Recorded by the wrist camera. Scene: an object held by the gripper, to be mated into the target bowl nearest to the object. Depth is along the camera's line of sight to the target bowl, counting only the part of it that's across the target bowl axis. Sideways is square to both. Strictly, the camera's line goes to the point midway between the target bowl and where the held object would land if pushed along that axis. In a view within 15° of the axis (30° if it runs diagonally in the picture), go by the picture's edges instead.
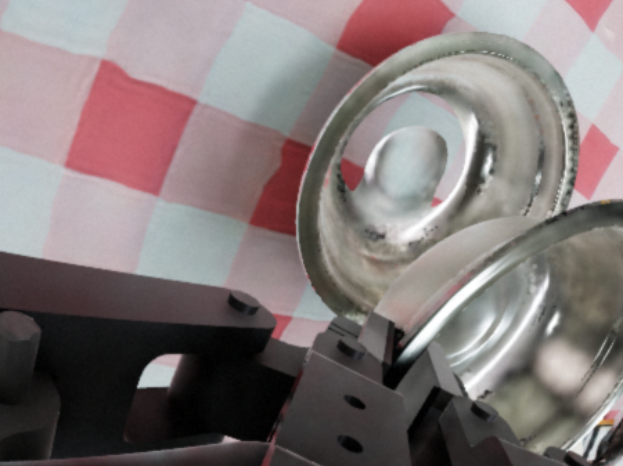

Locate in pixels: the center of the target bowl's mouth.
[459, 201]

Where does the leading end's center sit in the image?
[458, 318]

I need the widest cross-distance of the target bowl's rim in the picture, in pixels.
298 px

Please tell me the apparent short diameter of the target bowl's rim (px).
222 px

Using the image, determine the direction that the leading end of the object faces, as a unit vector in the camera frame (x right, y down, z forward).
[-0.53, -0.50, 0.69]

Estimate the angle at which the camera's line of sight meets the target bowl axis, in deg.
44°

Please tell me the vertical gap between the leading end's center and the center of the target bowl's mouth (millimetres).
34.2 mm

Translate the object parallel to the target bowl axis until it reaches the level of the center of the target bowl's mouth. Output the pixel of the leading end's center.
[411, 270]

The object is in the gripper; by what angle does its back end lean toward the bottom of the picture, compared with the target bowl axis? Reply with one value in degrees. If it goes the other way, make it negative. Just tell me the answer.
0

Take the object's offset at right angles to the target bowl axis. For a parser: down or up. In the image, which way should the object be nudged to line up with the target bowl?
up

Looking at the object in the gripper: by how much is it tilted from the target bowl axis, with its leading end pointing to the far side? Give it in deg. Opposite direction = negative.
-1
